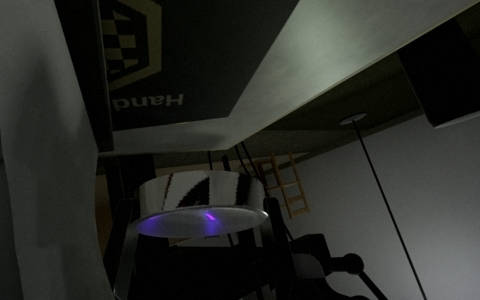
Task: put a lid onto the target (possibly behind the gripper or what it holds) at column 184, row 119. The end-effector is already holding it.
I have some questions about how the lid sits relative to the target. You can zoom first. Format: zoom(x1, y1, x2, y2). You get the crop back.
zoom(120, 70, 320, 270)
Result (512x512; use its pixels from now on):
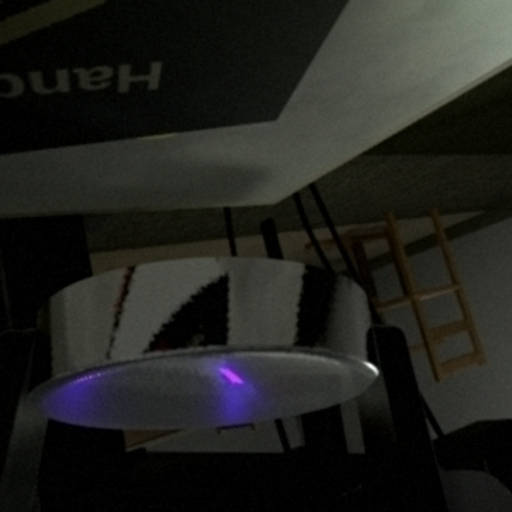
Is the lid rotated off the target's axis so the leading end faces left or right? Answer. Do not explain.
right
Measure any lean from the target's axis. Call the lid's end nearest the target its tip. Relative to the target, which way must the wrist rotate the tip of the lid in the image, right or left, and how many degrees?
Left, 11 degrees
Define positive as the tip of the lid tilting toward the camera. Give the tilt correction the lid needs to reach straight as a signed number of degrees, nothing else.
14
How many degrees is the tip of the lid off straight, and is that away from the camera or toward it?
14°, away from the camera
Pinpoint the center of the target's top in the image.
(164, 127)
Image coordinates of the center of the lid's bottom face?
(209, 322)
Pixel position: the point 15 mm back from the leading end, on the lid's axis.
(211, 399)
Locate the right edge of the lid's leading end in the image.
(365, 310)
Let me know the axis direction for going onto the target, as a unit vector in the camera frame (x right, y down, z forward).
[-0.26, -0.94, 0.23]
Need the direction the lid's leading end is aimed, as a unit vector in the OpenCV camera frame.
[-0.10, -0.87, 0.47]
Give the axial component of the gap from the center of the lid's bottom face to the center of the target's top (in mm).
43 mm
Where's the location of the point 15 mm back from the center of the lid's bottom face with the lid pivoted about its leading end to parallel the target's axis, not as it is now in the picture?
(227, 398)
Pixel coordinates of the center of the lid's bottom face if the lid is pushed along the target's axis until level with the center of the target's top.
(165, 126)
